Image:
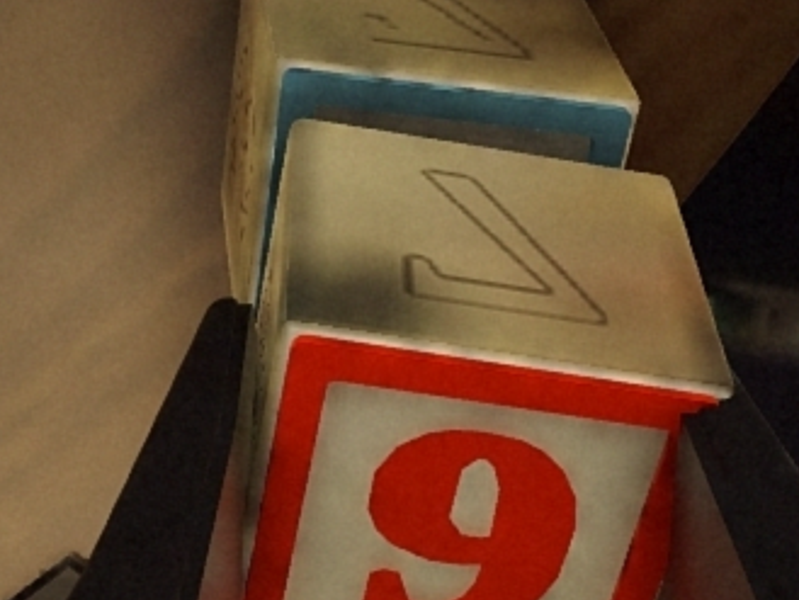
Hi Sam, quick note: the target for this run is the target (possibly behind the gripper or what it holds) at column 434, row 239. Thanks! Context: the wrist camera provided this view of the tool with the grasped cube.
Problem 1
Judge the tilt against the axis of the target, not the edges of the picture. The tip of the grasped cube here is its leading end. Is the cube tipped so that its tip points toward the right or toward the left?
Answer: Its tip points toward the right.

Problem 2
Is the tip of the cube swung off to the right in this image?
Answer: Yes.

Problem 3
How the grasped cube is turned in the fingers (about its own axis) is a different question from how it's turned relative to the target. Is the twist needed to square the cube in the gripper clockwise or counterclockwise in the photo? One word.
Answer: counterclockwise

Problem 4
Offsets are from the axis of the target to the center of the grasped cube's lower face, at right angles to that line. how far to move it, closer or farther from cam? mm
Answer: closer, 2.5 mm
